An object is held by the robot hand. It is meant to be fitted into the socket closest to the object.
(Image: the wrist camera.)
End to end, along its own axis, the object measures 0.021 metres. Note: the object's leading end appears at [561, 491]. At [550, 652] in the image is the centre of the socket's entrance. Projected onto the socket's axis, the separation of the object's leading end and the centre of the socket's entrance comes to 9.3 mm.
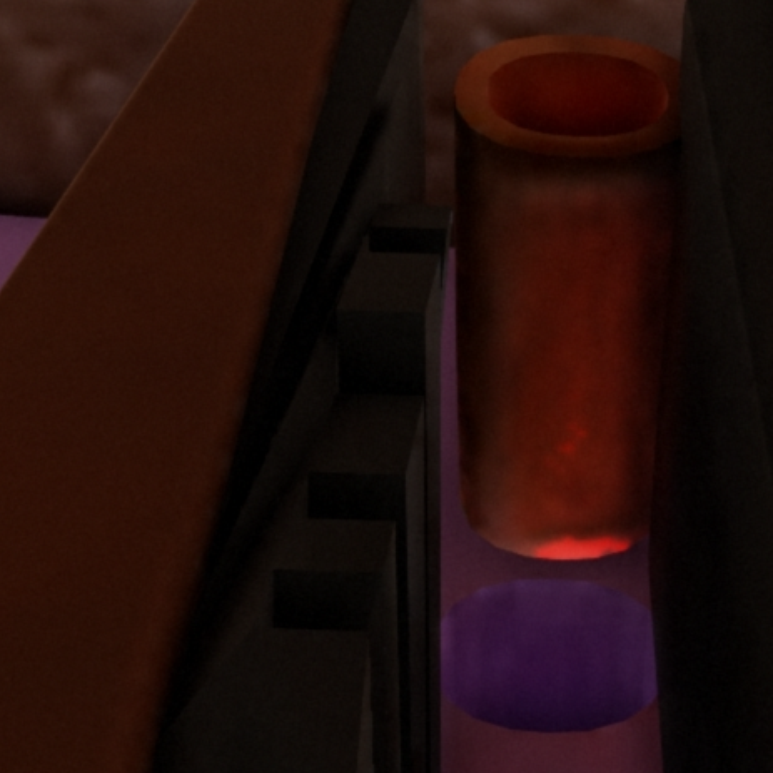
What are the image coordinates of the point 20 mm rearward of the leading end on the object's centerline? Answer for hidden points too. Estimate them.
[576, 107]
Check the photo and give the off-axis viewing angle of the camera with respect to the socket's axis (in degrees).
44 deg
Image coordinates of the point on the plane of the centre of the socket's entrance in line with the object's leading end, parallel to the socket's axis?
[556, 653]
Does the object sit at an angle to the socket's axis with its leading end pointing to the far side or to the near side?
far side
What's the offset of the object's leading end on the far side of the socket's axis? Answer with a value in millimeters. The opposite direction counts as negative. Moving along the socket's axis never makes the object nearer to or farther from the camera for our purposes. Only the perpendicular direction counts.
-0.1
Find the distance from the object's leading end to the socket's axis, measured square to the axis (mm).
0.3 mm
